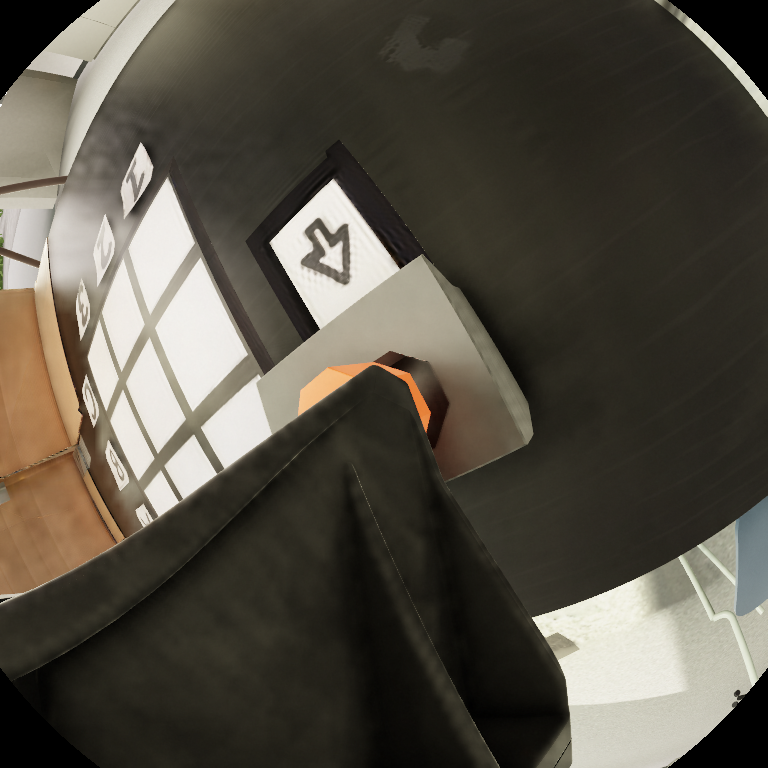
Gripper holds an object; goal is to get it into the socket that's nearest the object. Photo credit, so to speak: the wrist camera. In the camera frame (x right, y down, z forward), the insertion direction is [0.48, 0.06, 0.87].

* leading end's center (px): (382, 415)
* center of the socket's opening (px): (393, 407)
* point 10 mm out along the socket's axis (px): (377, 408)
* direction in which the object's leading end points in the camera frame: [0.55, -0.12, 0.83]
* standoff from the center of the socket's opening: 3.7 mm
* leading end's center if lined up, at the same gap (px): (387, 407)
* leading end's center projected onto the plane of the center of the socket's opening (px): (388, 415)

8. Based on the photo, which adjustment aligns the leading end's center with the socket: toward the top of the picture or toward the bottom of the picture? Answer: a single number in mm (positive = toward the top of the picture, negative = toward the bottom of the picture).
2.2

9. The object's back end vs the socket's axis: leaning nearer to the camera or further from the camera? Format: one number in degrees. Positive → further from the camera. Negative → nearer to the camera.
5

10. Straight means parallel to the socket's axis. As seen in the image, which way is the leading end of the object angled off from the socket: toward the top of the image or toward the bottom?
top

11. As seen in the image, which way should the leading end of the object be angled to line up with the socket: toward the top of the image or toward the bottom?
bottom

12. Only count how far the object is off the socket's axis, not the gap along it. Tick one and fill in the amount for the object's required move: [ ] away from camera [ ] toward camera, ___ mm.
Toward camera, 1.9 mm
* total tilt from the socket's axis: 11°
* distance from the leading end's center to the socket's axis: 2.9 mm
